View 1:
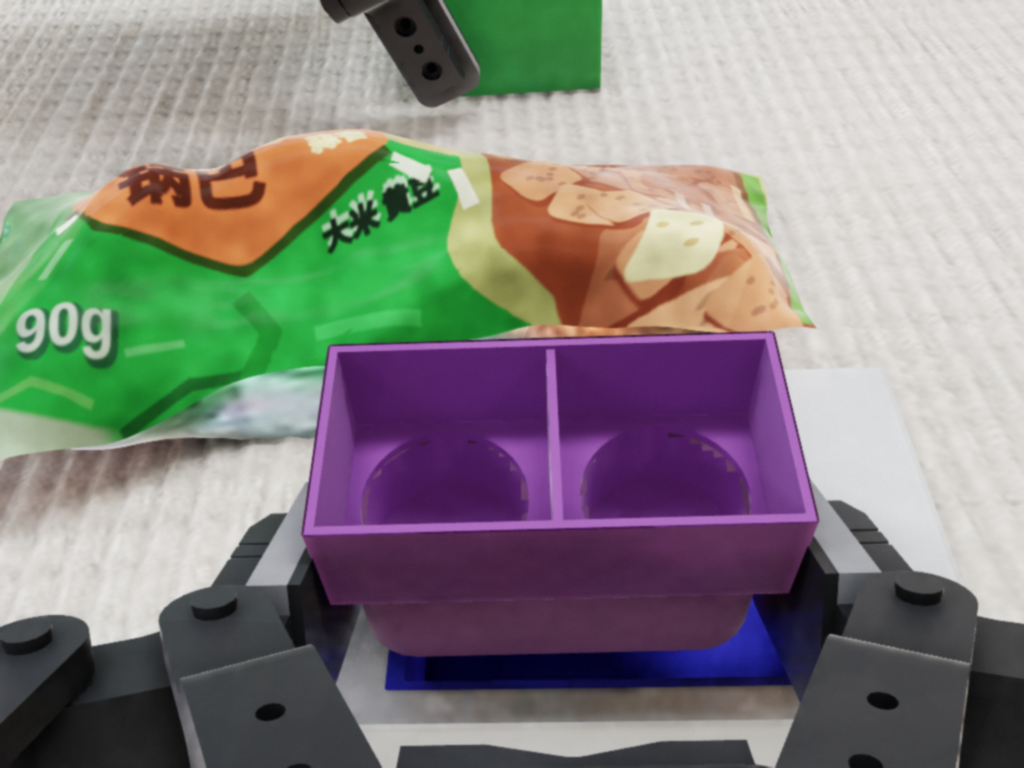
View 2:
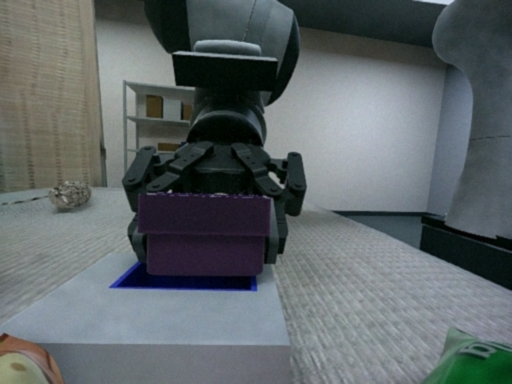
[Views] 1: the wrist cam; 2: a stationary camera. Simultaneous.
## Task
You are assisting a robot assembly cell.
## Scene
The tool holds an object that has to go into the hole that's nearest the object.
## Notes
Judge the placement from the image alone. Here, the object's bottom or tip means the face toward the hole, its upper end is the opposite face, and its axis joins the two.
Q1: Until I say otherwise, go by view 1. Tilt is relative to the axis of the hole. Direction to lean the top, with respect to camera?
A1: Away from the camera.
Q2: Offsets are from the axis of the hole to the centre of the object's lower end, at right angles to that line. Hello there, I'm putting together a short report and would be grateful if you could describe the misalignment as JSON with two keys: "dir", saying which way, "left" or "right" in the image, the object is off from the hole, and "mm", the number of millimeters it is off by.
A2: {"dir": "left", "mm": 9}
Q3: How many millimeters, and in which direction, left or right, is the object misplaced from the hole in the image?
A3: 9 mm, left
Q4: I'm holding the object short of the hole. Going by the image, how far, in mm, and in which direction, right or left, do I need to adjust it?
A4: 9 mm, right
